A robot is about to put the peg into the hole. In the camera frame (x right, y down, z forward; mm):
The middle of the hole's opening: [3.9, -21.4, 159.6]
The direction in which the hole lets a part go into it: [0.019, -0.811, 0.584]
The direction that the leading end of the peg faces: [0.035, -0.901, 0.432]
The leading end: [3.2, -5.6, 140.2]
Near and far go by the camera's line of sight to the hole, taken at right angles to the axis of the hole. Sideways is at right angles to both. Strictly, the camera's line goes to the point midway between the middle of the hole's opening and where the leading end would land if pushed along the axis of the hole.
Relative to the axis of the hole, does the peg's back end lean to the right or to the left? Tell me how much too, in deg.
Left, 1°

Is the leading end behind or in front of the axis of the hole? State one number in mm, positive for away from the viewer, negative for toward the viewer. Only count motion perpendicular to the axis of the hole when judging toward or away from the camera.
-6.5

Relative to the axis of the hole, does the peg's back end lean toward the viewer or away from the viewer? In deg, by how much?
Away, 10°
